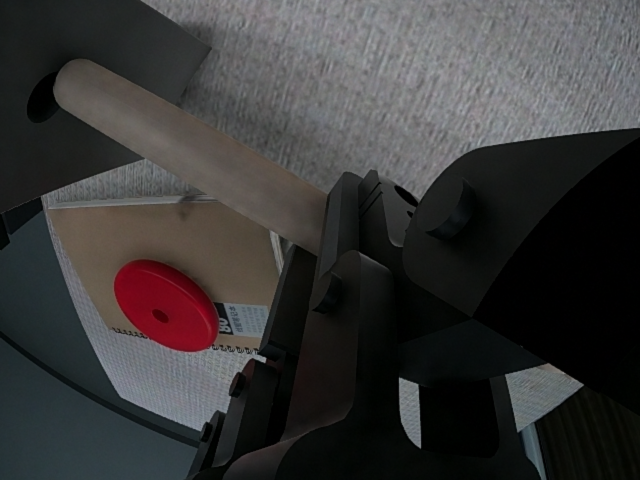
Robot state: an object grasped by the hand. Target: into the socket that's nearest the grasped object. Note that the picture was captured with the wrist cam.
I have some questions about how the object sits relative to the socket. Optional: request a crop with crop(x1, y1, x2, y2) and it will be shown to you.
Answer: crop(10, 0, 240, 230)
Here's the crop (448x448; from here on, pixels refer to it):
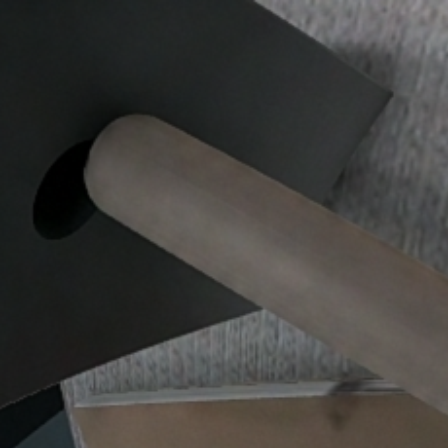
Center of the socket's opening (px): [74, 190]
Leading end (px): [109, 153]
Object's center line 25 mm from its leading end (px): [227, 215]
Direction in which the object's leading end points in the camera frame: [-0.85, -0.47, -0.22]
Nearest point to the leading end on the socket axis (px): [80, 195]
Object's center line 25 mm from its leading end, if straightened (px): [219, 232]
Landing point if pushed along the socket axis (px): [103, 149]
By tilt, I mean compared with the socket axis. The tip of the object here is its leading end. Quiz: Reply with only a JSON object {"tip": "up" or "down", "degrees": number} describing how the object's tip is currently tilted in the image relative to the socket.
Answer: {"tip": "down", "degrees": 6}
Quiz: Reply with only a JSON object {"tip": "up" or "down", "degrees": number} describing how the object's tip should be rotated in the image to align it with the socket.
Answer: {"tip": "up", "degrees": 6}
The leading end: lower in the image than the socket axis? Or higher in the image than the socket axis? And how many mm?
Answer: 7.3 mm higher
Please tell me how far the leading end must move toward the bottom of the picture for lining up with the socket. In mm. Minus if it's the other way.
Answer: 7.3
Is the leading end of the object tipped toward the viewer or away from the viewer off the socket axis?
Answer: Away
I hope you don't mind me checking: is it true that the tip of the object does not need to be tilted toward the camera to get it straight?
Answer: No
